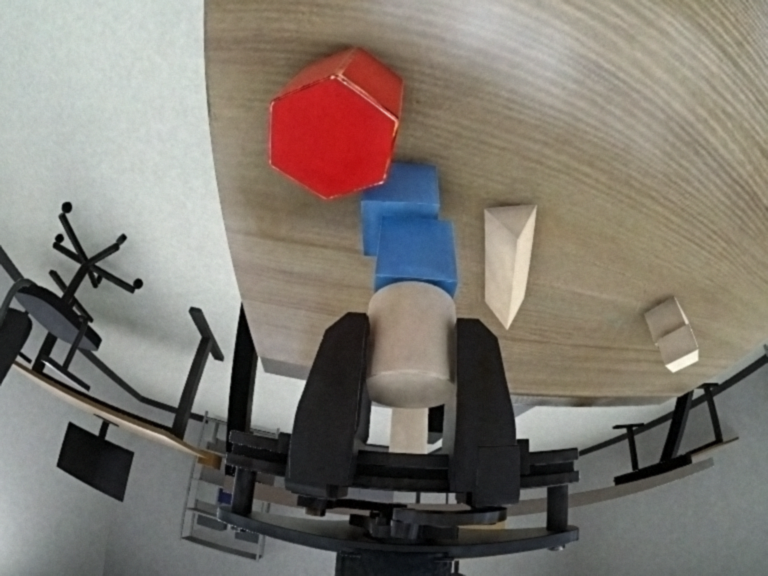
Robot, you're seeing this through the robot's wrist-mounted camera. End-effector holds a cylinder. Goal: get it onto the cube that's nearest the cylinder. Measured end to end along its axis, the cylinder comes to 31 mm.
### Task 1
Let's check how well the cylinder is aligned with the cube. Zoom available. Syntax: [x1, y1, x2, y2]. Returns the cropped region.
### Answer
[290, 200, 500, 410]
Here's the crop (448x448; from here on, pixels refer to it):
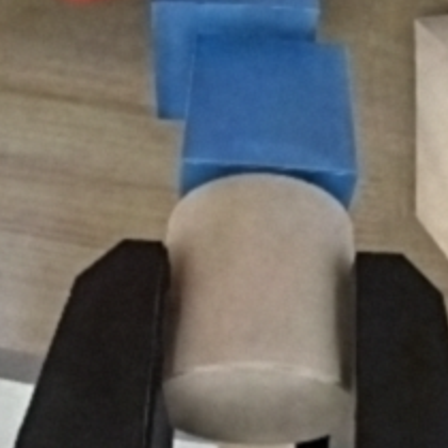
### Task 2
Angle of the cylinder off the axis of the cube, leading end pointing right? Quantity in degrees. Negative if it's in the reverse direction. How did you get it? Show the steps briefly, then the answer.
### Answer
Leading end at [260, 231]
30 mm back along its center line: [252, 407]
If it were straight, that would be at [253, 410]
The difference has a component of 0.8 px left
At about 7.34 px/mm, that's 0.8 / 7.34 = 0.1 mm
Its back end leans asin(0.1 / 30) = 0° that way
Final answer: 0
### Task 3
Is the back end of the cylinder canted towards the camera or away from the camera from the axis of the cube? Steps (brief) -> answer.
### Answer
If it were straight, the cylinder would be seen about 55° from end-on
It's seen about 53° from end-on
Its back end leans 55 - 53 = 2° towards the camera, so its leading end points away from the camera
Final answer: Towards
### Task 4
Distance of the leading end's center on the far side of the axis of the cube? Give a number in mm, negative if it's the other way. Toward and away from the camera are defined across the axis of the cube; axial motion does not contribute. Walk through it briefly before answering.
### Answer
Leading end at [260, 231], cube at [261, 222]
Gap along the axis ≈ 3.1 mm
Pushed straight on, it lands at [260, 215]
Its miss has a component of 7.1 px towards the camera
Scale that way ≈ 3.59 px/mm
Offset = 7.1 / 3.59 = 2.0 mm
Final answer: -2.0
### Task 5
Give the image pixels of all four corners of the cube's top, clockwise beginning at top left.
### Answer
[178, 159], [361, 173], [329, 273], [178, 262]
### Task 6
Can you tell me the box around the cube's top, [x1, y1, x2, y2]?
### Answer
[178, 159, 361, 273]
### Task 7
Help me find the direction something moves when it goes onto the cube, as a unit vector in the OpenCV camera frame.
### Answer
[0.08, -0.79, 0.61]
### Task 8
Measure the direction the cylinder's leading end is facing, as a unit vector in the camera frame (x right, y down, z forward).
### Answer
[0.08, -0.77, 0.64]
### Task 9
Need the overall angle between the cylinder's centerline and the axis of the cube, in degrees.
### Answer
2
